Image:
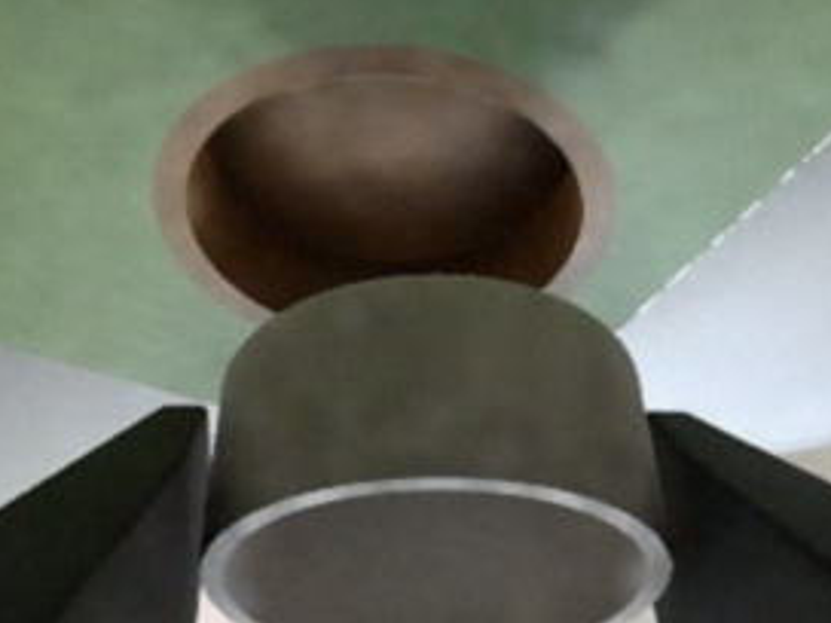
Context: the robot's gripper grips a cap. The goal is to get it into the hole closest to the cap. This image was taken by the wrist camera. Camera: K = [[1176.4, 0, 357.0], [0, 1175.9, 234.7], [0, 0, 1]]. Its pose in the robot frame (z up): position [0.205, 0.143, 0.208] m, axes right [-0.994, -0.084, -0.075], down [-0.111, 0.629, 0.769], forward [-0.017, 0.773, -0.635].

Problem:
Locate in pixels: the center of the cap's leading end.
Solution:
(429, 385)

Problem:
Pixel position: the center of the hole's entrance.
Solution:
(383, 224)

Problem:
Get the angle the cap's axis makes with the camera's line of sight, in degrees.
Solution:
59°

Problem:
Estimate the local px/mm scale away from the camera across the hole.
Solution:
6.2

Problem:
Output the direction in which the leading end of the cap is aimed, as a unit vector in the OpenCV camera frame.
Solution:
[0.02, -0.78, 0.62]

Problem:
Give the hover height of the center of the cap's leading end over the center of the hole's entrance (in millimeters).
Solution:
19.2 mm

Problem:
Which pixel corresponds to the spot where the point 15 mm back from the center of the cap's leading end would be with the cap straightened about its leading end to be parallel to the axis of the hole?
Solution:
(422, 536)

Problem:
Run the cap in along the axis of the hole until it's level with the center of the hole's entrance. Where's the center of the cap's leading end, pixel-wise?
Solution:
(435, 226)

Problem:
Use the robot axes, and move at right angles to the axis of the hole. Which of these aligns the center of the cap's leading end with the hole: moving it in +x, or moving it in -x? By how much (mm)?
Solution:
+x, 5.4 mm

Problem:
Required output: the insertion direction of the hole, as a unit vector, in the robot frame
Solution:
[0.00, 0.00, -1.00]

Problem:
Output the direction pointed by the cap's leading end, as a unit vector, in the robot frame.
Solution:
[0.06, -0.01, -1.00]

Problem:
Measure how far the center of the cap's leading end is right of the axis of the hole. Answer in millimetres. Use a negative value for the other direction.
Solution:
5.4

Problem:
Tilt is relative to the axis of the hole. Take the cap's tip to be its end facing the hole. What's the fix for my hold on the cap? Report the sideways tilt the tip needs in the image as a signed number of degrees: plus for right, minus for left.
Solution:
3°
